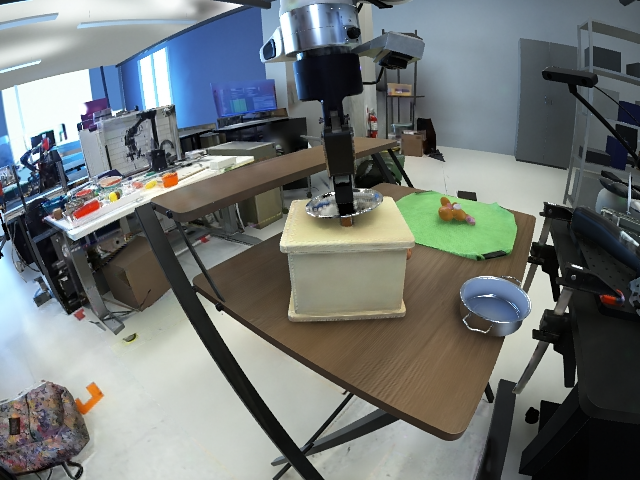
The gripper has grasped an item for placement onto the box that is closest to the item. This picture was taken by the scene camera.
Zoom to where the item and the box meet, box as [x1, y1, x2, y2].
[220, 100, 480, 360]
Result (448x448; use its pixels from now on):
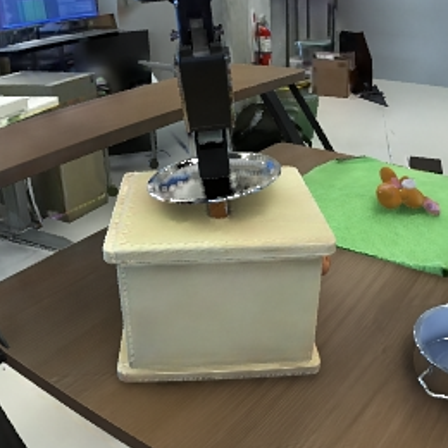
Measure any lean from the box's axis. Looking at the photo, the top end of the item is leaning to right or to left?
left
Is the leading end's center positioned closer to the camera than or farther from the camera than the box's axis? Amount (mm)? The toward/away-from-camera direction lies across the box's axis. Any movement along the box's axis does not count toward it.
Unclear from this view: probably between 5 mm closer and 9 mm farther. I'd look again from closer, or from another side.
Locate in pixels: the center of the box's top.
x=214, y=201
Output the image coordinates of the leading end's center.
x=214, y=178
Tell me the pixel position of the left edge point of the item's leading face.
x=156, y=186
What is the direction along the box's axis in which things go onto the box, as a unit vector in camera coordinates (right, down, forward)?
[0.05, 0.89, 0.45]
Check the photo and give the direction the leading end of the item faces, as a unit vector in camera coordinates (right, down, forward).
[0.17, 0.88, 0.44]
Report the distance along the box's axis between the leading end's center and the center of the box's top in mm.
17 mm
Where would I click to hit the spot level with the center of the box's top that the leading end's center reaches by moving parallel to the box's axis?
x=214, y=200
